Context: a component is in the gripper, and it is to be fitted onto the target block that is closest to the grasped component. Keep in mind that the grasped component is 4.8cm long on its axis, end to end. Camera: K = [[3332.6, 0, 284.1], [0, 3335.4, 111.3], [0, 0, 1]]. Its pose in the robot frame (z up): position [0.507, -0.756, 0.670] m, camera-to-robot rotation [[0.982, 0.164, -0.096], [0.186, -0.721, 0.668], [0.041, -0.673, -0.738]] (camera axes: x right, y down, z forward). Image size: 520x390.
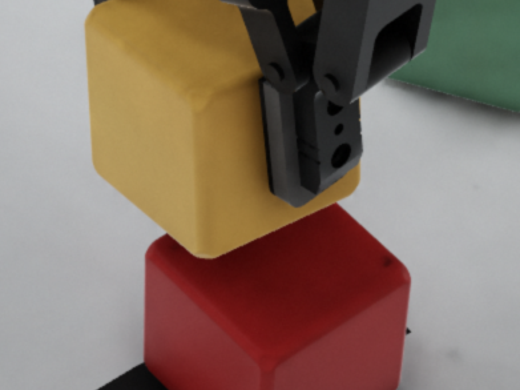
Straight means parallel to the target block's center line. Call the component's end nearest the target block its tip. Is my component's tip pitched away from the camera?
No.
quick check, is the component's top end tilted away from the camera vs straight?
yes
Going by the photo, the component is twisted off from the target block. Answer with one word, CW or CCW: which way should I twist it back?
CCW
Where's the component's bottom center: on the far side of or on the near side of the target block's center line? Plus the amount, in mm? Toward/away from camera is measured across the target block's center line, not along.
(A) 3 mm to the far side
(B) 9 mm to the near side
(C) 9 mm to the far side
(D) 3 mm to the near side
C
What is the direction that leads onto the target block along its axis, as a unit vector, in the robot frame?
[0.00, 0.00, -1.00]
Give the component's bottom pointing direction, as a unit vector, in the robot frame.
[0.09, -0.20, -0.98]
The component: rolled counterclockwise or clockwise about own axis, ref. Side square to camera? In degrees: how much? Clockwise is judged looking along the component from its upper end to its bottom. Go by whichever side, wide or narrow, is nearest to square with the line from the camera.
34.8 degrees counterclockwise
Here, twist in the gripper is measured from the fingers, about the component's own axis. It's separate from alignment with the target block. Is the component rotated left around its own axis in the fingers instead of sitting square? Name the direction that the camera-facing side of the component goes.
yes
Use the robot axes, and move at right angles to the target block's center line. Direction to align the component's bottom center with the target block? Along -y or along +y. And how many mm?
6 mm -y
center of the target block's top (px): [278, 257]
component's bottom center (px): [225, 182]
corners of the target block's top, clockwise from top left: [142, 244], [289, 155], [415, 270], [267, 365]
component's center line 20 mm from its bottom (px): [224, 115]
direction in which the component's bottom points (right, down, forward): [0.01, 0.82, 0.58]
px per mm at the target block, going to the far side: 3.2
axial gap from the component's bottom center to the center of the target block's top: 17 mm
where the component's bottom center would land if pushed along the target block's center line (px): [224, 227]
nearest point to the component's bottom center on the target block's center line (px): [281, 212]
